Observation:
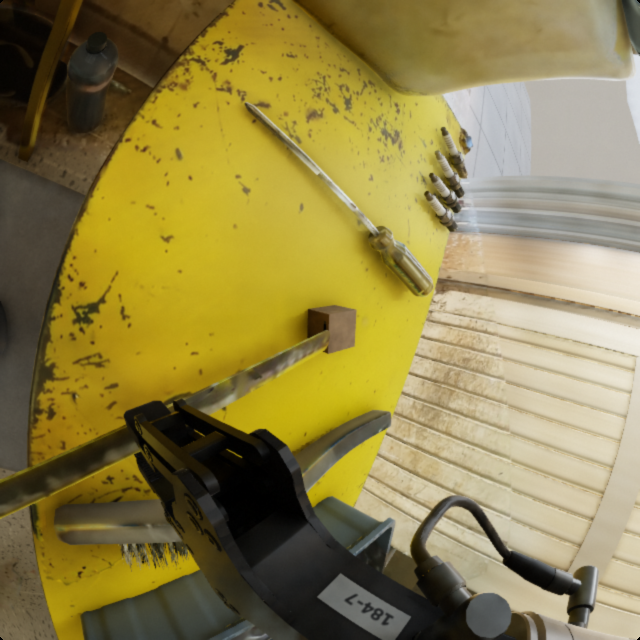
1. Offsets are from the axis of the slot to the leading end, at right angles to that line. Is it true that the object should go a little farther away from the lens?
Yes

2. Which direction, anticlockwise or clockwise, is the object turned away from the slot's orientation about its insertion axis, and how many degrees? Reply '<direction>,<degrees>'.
clockwise,11

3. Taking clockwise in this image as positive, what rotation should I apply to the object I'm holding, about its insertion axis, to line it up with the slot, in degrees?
-11°

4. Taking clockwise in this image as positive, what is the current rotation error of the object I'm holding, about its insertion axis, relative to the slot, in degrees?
+11°

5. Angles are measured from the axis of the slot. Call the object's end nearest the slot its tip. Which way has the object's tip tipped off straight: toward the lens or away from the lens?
Away from the lens, by 13°.

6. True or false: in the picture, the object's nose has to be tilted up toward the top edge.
False

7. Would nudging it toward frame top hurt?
No
